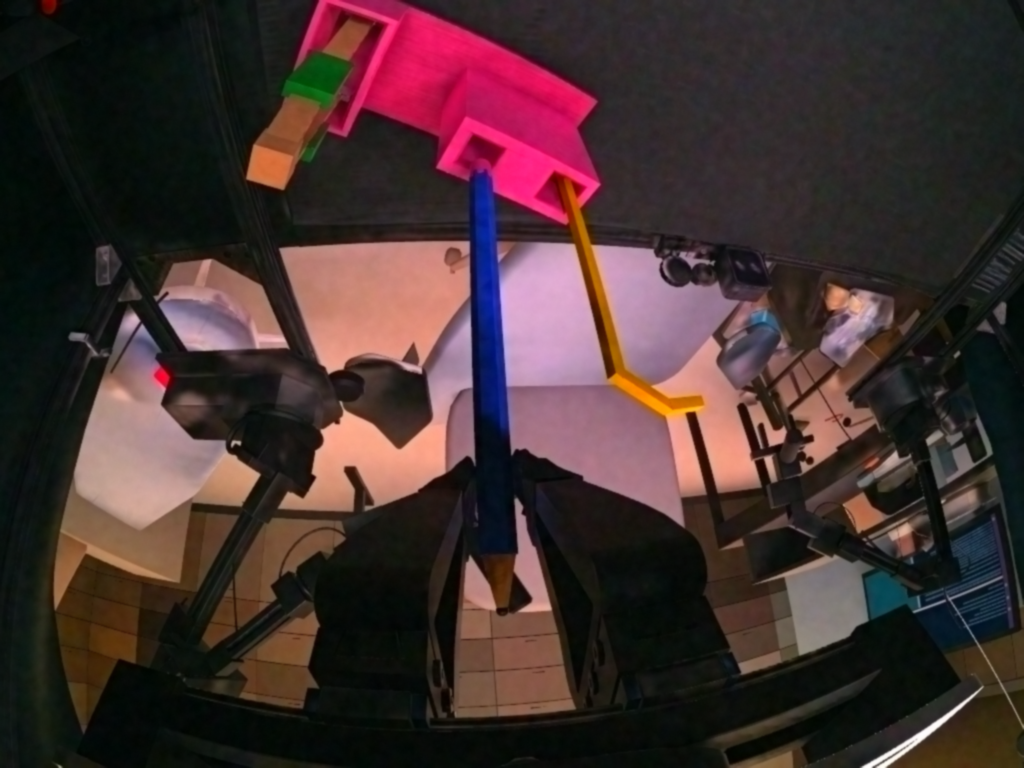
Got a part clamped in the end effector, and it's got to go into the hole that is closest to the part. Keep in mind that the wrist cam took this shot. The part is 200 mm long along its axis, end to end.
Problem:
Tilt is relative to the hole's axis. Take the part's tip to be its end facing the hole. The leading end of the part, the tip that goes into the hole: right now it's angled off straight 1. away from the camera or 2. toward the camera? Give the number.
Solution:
2
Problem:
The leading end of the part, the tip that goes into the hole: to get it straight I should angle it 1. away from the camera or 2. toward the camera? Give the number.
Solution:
1
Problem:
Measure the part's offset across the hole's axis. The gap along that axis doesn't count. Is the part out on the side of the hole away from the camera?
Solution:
Yes
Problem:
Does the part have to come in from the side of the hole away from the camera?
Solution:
Yes
